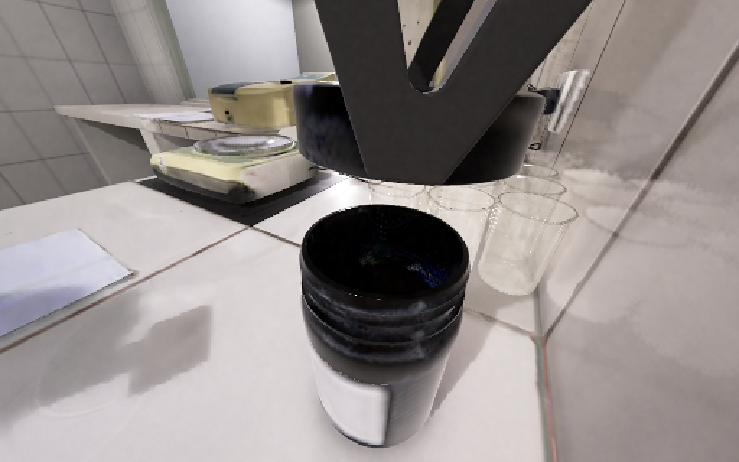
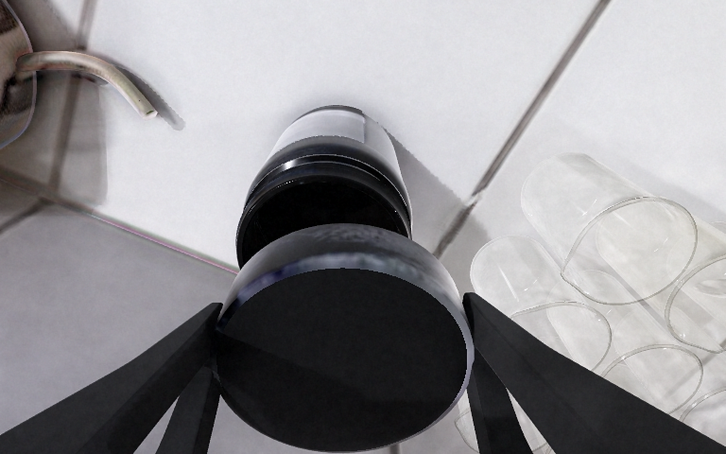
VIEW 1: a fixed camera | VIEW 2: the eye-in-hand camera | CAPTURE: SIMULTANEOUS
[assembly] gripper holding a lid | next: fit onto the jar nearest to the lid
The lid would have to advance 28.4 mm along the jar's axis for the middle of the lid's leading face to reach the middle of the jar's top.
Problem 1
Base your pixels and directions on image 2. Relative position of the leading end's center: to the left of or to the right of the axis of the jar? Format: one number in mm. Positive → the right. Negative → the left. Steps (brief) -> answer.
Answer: Leading end at (344, 325), jar at (323, 257)
Gap along the axis ≈ 28.4 mm
Pushed straight on, it lands at (346, 271)
Its miss has a component of 23.6 px to the right
Scale that way ≈ 3.01 px/mm
Offset = 23.6 / 3.01 = 7.8 mm
=> +7.8

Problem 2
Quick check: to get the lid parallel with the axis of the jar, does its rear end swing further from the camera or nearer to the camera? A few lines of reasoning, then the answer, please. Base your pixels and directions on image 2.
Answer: If it were straight, the lid would be seen about 39° from end-on
It's seen about 41° from end-on
Its rear end leans 41 - 39 = 2° further from the camera, so its leading end points nearer to the camera
=> Nearer

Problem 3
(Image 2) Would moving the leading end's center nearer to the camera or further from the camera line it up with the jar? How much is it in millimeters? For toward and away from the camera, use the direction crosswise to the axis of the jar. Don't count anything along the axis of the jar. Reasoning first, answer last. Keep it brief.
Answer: Image 2: leading end at (344, 325), jar at (323, 257)
Image 1: leading end at (404, 150), jar at (383, 237)
Let g be the gap along the axis, d the offset away from image 2's camera, and s the offset to the right in image 2
s ≈ 7.8 mm
In image 2 it looks 18.0 mm out along the axis: 0.51 g + 0.86 d - 0.05 s = 18.0
In image 1 it looks 28.0 mm out along the axis: 0.84 g - 0.03 d + 0.54 s = 28.0
Solving: g = 28.5 mm, d = 4.5 mm
=> Nearer, 4.5 mm
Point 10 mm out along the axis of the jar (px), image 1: (385, 212)
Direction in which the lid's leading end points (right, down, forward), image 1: [-0.04, 0.86, 0.52]
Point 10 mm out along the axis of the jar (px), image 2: (321, 274)
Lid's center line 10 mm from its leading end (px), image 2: (343, 351)
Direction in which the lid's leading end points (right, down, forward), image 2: [-0.02, -0.47, 0.88]
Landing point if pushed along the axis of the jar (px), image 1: (397, 227)

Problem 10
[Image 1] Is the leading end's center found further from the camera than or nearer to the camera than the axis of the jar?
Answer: Further

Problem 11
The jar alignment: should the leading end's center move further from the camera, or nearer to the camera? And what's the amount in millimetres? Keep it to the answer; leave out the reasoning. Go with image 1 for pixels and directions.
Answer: Nearer, 7.7 mm
